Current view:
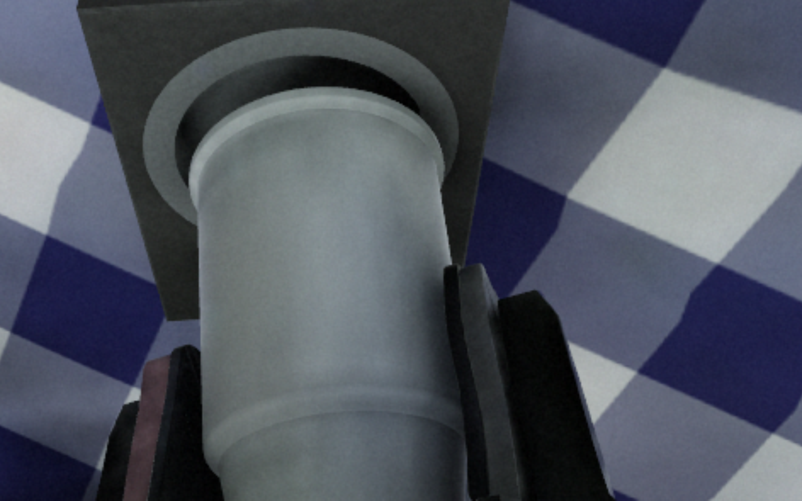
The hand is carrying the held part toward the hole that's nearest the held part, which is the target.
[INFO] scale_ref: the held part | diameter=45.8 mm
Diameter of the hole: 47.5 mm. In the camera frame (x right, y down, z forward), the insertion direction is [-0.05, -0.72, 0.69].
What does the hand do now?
Tilt the held part's rear end 3° toward the camera, pivoting on its leading end. Move the held part 2.4 mm left and 0.9 mm away from the camera. Then push it straight in.
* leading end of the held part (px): (316, 176)
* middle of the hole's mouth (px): (301, 153)
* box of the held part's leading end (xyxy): [189, 86, 442, 248]
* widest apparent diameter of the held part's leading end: 252 px
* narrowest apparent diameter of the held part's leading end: 162 px
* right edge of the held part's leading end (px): (441, 166)
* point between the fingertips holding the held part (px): (334, 331)
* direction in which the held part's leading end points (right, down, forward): [-0.06, -0.76, 0.65]
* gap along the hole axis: 6.7 mm
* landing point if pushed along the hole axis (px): (314, 149)
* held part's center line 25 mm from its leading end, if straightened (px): (326, 290)
